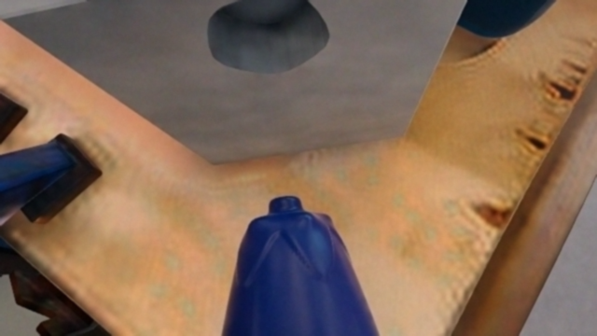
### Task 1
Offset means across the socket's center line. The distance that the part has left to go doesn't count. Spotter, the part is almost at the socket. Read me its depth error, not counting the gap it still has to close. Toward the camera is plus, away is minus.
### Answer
-12.0 mm
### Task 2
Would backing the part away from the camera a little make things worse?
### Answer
Yes
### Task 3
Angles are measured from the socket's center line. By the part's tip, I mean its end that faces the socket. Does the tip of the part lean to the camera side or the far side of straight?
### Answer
It leans to the camera side, by 3°.
